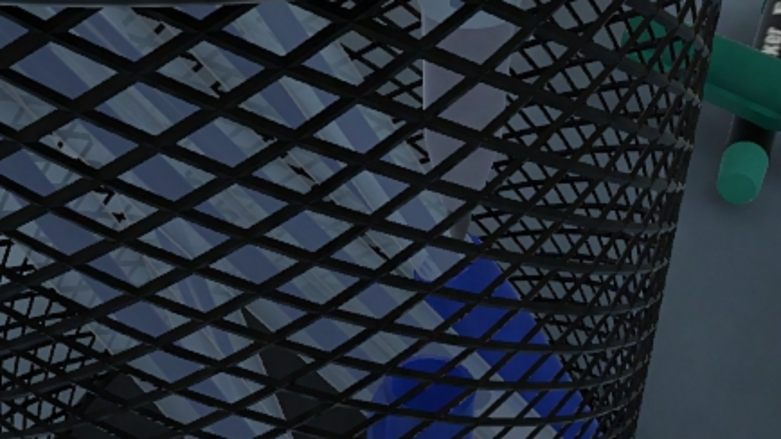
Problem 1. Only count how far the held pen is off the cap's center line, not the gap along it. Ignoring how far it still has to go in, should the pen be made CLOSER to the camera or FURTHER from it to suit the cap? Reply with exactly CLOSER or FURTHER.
CLOSER
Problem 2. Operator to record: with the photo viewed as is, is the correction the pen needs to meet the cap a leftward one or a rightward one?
Leftward
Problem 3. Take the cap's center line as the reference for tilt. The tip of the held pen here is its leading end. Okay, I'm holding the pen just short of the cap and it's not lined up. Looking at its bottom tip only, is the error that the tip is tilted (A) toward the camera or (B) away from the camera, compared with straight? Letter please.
B
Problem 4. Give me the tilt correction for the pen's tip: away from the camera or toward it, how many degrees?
Toward the camera, 6.0°
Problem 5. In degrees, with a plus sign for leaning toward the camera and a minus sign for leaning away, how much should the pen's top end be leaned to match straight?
-6.0°
